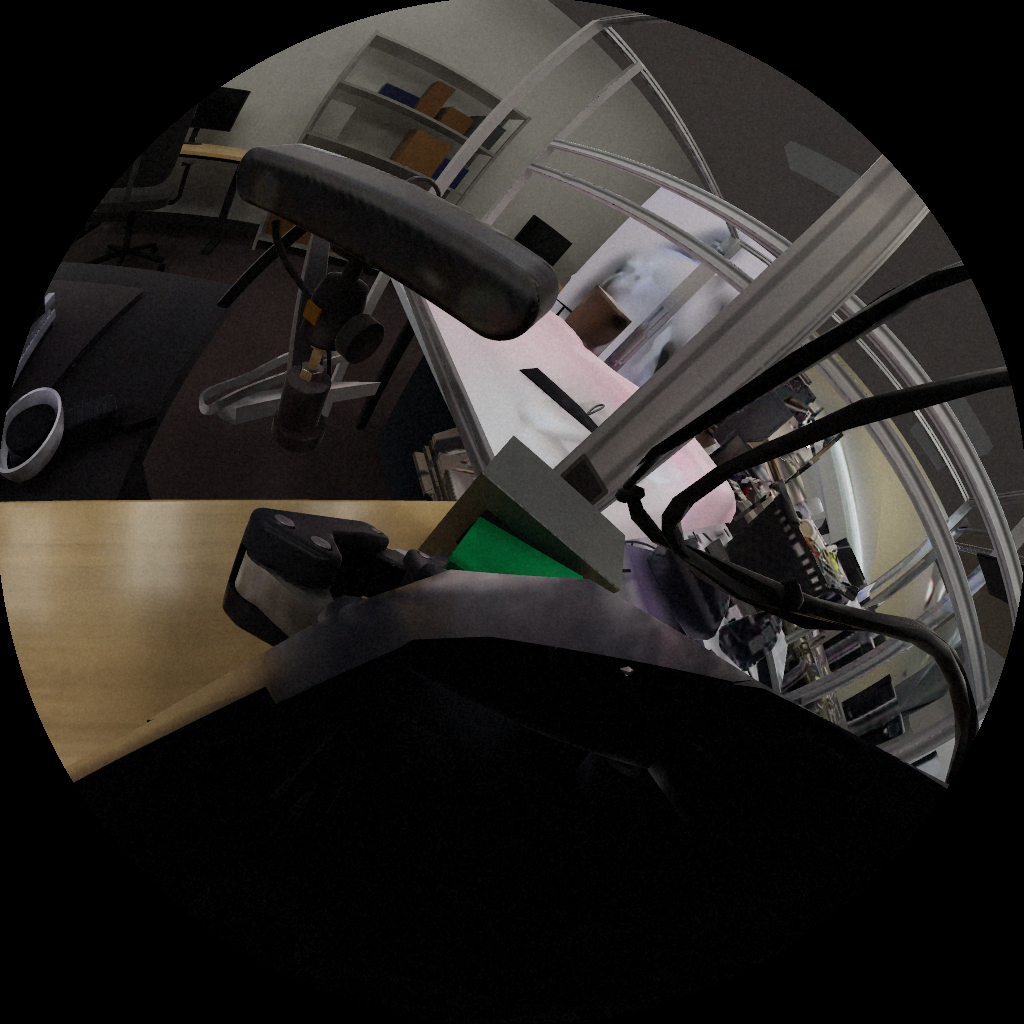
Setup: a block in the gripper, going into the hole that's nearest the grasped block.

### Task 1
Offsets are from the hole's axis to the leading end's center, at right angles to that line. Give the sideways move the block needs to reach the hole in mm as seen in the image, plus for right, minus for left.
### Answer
-2.3 mm

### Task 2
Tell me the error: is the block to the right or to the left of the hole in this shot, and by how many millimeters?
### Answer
To the right, 2.3 millimeters

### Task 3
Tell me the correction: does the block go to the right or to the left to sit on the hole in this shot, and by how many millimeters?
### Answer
To the left, 2.3 millimeters

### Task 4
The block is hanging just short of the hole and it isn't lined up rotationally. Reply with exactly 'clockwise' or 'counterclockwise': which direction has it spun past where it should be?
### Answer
counterclockwise

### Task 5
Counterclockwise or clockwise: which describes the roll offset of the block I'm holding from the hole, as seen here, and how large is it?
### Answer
Counterclockwise, 12°.

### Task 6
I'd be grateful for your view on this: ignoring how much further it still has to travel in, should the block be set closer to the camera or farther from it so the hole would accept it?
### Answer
farther

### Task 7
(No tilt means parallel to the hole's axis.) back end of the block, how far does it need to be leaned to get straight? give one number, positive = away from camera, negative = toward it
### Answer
+3°

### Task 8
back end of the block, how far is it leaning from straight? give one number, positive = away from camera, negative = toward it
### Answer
-3°

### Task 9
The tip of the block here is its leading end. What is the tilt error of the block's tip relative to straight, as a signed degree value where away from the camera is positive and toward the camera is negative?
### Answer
+3°
